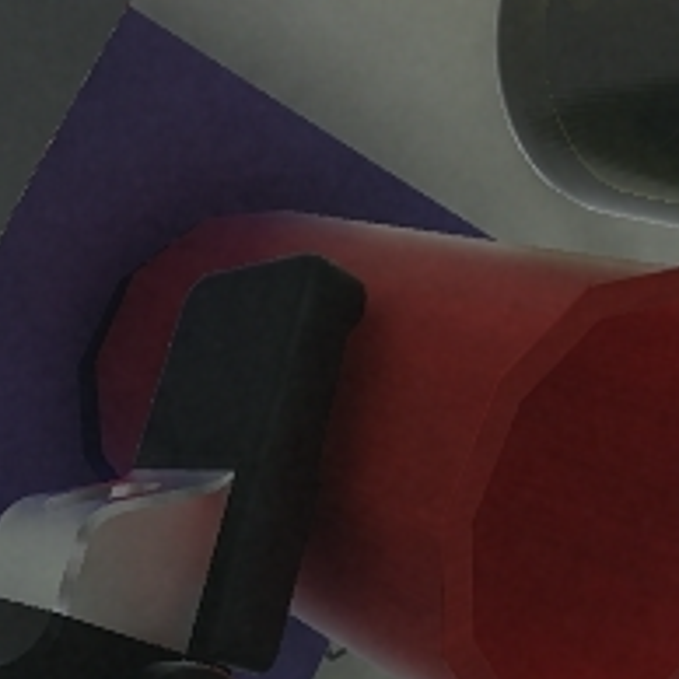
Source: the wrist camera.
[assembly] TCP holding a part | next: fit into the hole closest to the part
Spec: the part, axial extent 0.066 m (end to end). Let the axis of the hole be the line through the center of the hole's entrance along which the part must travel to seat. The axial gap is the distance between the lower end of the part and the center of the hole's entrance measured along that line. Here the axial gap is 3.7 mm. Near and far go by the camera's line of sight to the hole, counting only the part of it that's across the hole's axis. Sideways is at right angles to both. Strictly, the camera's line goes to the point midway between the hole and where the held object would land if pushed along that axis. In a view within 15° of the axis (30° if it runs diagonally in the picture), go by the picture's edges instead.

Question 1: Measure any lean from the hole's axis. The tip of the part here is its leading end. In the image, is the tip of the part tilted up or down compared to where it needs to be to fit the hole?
down

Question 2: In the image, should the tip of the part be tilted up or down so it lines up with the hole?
up

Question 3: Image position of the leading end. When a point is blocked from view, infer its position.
(252, 380)

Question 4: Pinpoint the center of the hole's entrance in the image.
(236, 385)

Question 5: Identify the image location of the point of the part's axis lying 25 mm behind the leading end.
(363, 423)

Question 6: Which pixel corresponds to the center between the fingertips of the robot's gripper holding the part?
(449, 352)

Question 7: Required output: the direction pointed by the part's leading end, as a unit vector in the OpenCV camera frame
[-0.63, -0.03, 0.78]

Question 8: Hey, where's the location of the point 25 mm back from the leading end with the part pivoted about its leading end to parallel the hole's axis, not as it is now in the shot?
(358, 439)

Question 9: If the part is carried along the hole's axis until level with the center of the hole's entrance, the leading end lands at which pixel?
(239, 372)

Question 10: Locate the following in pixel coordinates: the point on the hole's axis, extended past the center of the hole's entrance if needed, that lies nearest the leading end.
(249, 393)

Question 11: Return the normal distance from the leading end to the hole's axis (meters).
0.0019
